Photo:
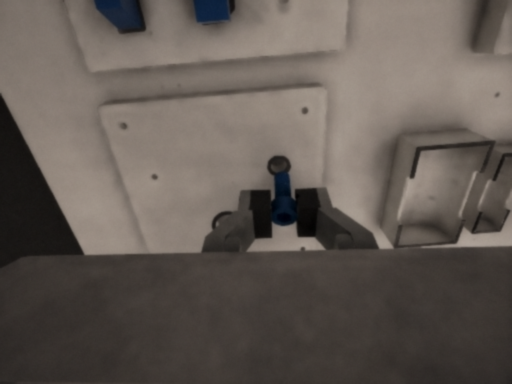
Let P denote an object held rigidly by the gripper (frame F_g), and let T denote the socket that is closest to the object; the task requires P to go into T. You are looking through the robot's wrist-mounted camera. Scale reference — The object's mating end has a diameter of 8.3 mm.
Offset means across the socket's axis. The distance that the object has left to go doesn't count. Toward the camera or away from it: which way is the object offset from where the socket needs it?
Away

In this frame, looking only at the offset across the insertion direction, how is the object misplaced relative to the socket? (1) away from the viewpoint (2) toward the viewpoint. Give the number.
1

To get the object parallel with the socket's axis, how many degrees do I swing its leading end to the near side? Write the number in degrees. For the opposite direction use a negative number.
-13
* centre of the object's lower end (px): (281, 176)
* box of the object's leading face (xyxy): [274, 170, 289, 182]
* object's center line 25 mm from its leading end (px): (283, 211)
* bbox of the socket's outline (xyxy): [270, 158, 287, 173]
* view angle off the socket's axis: 25°
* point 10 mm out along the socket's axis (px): (280, 174)
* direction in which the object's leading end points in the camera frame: [0.03, -0.70, 0.71]
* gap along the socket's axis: 5 mm
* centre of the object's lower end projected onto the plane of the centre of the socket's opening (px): (280, 172)
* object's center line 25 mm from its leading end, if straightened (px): (287, 201)
